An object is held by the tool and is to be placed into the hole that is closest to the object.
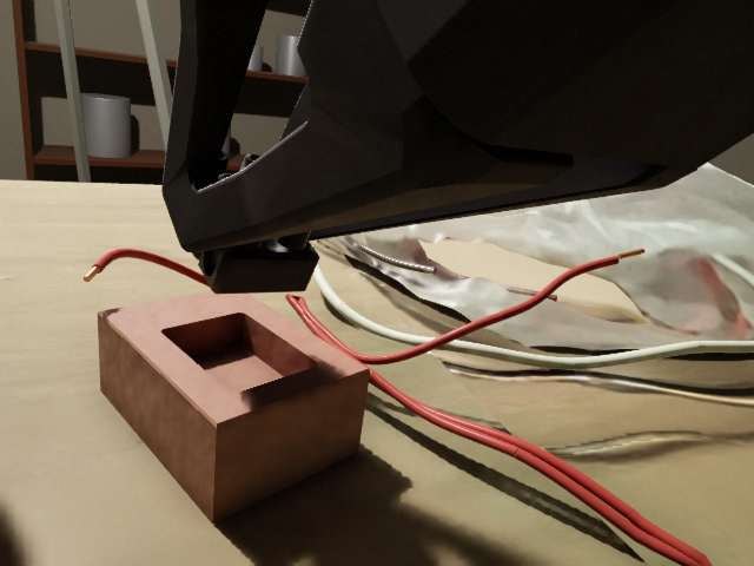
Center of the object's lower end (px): [234, 249]
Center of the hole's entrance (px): [238, 347]
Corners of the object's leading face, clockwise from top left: [164, 206], [251, 212], [307, 295], [211, 298]
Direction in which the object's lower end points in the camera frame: [-0.39, 0.78, 0.49]
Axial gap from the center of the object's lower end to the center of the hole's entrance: 24.7 mm
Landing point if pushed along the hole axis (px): [229, 352]
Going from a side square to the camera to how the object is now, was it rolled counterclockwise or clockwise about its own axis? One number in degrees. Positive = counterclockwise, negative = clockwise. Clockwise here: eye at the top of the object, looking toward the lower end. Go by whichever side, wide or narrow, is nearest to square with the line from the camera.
31
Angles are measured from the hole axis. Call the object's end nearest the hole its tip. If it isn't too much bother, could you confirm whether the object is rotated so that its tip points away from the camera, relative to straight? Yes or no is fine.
Yes
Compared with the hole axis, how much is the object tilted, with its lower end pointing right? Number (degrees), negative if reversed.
-13
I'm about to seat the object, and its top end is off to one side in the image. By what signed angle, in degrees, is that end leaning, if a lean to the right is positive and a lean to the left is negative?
13°
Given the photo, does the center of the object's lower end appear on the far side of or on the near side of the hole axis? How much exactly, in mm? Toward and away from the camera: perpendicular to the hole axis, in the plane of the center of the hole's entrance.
2.6 mm to the near side
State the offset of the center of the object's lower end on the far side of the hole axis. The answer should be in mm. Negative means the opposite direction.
-2.6
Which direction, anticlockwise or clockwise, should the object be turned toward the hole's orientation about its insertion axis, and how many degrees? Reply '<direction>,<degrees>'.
anticlockwise,8
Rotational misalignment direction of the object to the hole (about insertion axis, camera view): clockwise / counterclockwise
clockwise
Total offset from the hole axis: 3.2 mm
